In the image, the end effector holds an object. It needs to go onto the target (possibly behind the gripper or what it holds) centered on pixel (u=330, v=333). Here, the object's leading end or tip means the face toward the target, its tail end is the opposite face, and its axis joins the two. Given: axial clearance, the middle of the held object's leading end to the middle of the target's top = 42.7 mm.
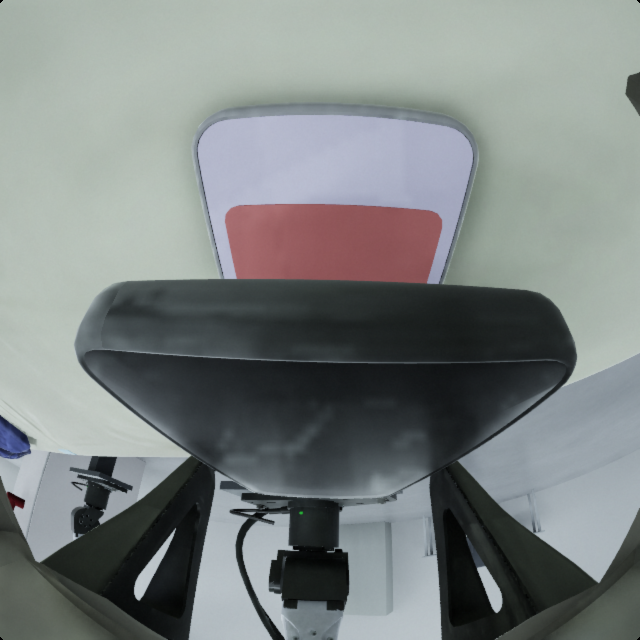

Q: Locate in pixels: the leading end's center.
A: (323, 447)
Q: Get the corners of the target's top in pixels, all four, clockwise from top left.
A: (182, 117), (489, 126), (389, 421), (261, 418)
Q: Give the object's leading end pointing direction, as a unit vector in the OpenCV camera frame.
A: [0.03, -0.79, 0.61]
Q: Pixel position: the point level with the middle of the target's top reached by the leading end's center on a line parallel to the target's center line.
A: (325, 346)
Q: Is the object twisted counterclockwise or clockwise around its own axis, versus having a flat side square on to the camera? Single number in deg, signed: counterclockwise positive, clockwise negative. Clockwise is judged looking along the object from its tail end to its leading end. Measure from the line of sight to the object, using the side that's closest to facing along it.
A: 0
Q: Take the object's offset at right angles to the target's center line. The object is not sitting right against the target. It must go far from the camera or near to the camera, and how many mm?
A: Near to the camera, by 8.2 mm.
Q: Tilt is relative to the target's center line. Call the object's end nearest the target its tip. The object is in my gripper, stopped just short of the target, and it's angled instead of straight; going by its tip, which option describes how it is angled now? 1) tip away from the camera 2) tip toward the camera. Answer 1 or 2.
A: 2
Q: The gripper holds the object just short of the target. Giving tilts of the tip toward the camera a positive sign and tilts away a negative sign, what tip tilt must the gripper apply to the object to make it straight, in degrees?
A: -5°
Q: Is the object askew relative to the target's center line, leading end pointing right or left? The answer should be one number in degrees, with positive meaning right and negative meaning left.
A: 0
